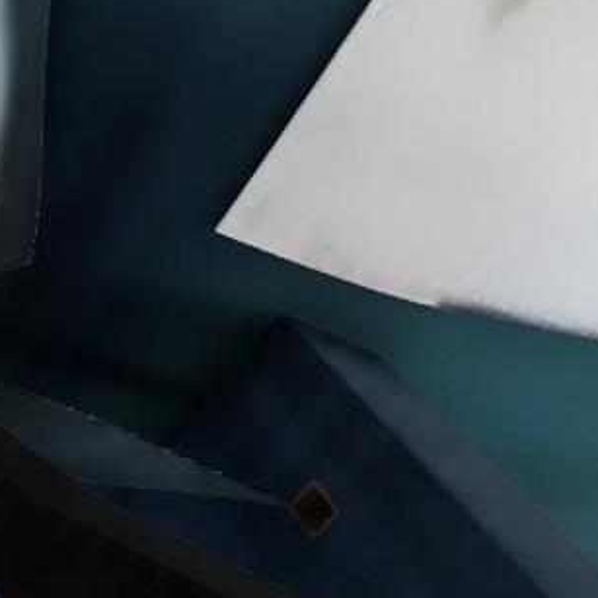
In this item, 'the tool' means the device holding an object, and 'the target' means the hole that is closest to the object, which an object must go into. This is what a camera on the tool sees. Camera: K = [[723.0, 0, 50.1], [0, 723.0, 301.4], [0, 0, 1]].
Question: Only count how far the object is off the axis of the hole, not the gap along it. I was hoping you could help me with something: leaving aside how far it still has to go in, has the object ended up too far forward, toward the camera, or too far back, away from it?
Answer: back

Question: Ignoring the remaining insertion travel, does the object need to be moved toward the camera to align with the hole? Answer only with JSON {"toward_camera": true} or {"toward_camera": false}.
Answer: {"toward_camera": true}

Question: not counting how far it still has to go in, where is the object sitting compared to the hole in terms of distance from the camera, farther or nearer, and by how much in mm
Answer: farther, 4.5 mm

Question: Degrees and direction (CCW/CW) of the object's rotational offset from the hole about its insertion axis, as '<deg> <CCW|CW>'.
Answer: 25.6 CCW
